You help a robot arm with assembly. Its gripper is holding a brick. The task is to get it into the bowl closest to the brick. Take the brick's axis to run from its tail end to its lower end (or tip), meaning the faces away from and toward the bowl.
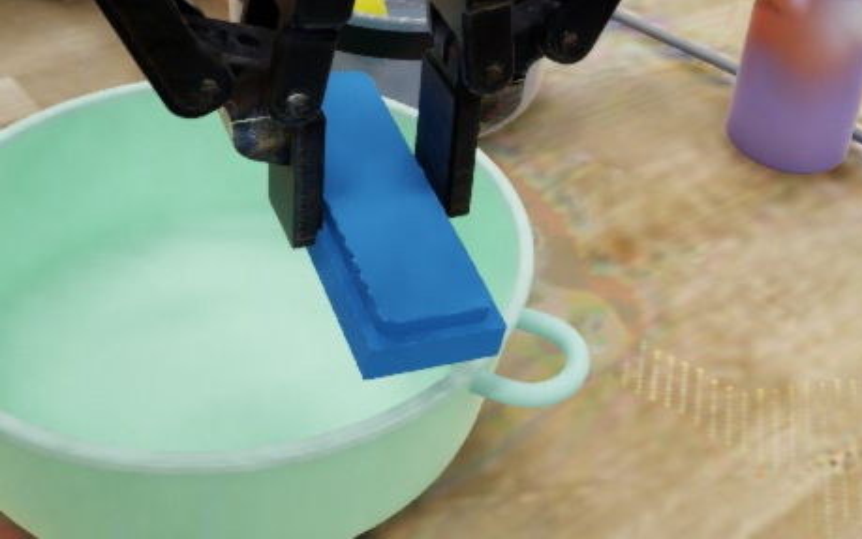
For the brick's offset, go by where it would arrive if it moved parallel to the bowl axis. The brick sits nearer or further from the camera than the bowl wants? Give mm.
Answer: Nearer, 23 mm.
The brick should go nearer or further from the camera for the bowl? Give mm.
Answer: Further, 23 mm.
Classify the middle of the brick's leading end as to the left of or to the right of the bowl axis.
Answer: right
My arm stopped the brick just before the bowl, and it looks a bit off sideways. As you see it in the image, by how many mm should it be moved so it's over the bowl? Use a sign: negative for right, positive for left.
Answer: +31 mm
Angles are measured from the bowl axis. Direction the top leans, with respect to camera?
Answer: Toward the camera.
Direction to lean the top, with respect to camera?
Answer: Away from the camera.
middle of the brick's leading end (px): (364, 226)
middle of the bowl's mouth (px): (235, 231)
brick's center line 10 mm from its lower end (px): (371, 195)
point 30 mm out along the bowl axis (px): (235, 137)
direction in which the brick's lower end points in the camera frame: [-0.31, 0.81, 0.50]
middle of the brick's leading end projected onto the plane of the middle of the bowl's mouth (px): (360, 288)
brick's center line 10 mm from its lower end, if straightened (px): (366, 193)
